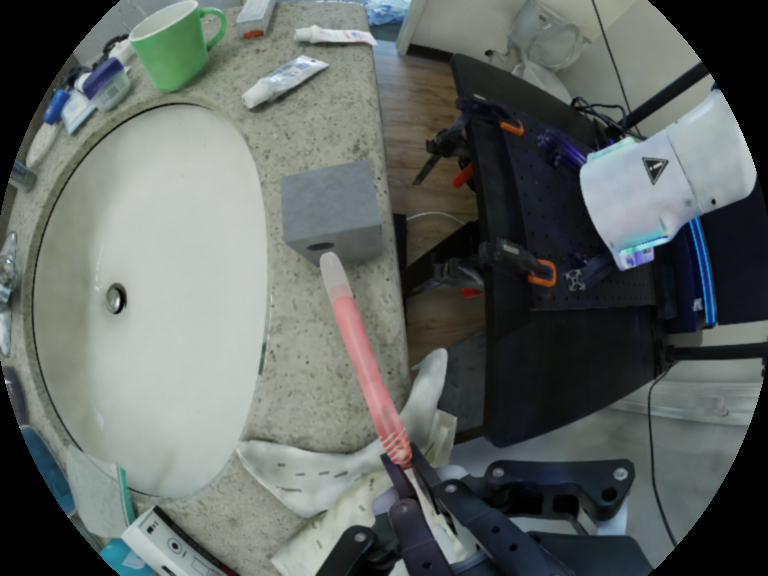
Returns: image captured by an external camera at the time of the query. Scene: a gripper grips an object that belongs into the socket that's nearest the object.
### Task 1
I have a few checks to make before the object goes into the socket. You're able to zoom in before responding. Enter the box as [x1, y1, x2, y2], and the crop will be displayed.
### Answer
[260, 220, 370, 330]
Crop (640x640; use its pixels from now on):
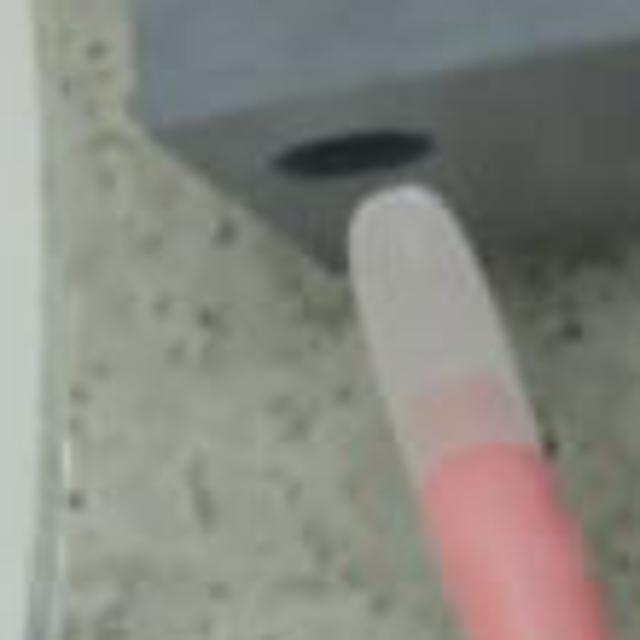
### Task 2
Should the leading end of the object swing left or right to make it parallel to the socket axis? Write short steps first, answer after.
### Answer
Leading end at [389, 198]
30 mm back along its center line: [488, 497]
If it were straight, that would be at [435, 522]
The difference has a component of 54.0 px right
At about 11.39 px/mm, that's 54.0 / 11.39 = 4.7 mm
Its tail end leans asin(4.7 / 30) = 9° that way, so its leading end points left
So: right
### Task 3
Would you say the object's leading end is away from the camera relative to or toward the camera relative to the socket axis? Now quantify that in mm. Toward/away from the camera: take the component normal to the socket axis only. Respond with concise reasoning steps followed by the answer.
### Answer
Leading end at [389, 198], socket at [353, 155]
Gap along the axis ≈ 4.2 mm
Pushed straight in, it lands at [384, 155]
Its miss has a component of 3.6 px away from the camera
Scale that way ≈ 3.08 px/mm
Offset = 3.6 / 3.08 = 1.2 mm
So: away, 1.2 mm
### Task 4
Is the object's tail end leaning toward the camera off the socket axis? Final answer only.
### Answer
yes
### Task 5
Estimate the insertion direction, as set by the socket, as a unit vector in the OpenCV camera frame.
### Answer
[-0.17, -0.98, 0.10]
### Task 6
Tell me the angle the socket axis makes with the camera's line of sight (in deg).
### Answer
73°
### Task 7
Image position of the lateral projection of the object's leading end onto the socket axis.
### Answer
[358, 199]
